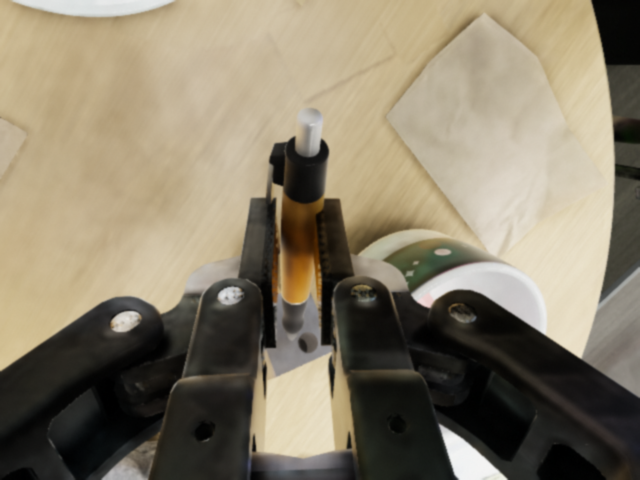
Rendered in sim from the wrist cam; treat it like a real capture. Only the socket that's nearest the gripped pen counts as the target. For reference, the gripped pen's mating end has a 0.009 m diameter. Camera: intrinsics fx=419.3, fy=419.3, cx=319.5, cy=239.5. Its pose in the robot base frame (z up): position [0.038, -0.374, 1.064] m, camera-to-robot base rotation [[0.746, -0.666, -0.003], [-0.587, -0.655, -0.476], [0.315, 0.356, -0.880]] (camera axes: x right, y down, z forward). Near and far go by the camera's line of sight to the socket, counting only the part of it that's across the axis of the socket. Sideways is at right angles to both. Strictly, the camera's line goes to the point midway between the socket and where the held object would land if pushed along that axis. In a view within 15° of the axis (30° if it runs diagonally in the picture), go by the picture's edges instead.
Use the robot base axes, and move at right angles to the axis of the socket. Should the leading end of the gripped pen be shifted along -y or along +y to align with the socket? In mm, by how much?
-y, 8 mm
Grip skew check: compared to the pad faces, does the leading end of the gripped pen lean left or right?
Left
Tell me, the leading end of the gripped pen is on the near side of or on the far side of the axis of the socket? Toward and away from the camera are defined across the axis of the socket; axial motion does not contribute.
Near side
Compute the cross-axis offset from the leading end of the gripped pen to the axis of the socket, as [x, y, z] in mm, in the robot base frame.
[5.4, -8.2, 1.4]
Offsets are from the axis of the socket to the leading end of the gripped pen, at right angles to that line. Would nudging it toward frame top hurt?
Yes
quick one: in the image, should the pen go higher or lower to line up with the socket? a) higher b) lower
b
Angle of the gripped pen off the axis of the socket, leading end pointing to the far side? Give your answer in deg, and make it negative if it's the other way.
8
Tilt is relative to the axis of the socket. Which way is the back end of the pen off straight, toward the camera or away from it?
Toward the camera, by 8°.
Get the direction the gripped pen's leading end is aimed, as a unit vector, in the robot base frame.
[-0.42, -0.70, -0.57]
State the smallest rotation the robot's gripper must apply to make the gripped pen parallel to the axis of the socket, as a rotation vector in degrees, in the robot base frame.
[15, -2, -9]
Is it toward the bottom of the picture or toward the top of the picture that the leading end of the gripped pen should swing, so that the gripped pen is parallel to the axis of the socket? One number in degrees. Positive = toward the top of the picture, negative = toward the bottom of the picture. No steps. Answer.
16
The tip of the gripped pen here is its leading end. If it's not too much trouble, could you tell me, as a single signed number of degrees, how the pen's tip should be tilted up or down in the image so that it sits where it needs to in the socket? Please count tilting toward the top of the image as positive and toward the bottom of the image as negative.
+16°
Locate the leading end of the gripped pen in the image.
(291, 337)
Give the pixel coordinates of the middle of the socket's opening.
(308, 342)
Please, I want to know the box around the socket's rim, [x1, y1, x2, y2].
[298, 332, 317, 353]
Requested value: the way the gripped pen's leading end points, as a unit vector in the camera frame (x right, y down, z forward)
[-0.08, 0.54, 0.84]
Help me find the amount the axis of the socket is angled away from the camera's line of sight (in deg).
20°
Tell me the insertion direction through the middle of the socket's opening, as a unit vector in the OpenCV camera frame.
[-0.33, 0.37, 0.87]
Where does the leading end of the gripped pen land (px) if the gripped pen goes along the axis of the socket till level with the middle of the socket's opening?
(289, 339)
